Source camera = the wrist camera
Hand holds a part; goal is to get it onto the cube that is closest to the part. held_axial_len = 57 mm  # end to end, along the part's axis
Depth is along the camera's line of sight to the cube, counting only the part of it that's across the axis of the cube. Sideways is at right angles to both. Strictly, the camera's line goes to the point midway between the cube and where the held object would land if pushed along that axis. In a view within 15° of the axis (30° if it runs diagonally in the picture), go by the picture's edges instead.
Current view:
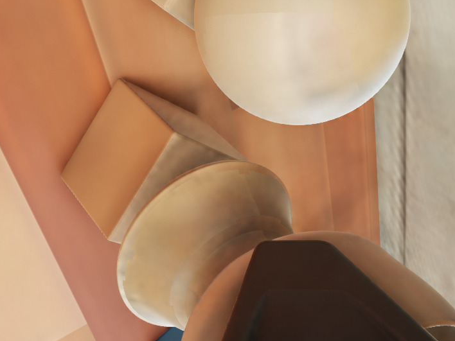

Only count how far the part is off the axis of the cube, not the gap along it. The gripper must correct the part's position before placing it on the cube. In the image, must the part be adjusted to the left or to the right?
To the right

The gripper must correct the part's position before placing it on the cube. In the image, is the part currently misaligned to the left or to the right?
To the left

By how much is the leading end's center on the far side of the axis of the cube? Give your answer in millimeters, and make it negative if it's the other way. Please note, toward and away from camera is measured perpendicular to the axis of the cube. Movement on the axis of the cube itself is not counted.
-5.8

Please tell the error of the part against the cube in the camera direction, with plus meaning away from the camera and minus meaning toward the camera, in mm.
-5.8 mm

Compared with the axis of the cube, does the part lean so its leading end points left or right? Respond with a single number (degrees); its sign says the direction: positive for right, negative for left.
0

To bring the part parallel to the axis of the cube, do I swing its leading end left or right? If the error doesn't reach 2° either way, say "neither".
neither

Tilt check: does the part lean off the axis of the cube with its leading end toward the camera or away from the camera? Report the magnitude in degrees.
0°

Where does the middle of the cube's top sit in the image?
(186, 204)

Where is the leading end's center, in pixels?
(205, 242)

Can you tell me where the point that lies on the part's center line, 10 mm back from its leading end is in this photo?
(229, 269)

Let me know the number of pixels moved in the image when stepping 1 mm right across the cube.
4.3

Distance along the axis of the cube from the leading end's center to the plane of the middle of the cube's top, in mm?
18.4 mm

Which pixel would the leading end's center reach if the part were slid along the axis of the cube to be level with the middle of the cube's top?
(165, 198)
